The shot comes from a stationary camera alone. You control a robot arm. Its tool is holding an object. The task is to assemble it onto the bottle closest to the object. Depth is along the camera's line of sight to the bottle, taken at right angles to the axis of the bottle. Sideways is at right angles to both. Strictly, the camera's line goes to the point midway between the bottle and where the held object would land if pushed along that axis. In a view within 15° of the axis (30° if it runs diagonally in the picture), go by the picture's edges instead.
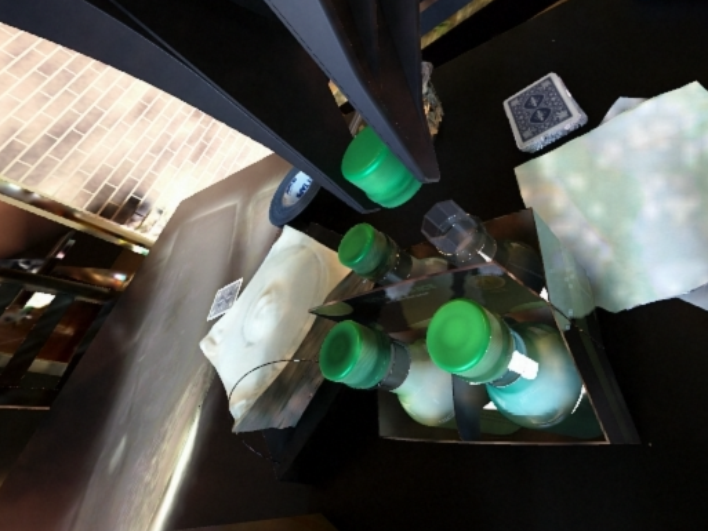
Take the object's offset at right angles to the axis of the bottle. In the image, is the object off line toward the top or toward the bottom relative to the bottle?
Toward the top
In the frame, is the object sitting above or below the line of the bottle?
Above
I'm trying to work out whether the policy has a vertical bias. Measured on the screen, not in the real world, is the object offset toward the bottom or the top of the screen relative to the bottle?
Top
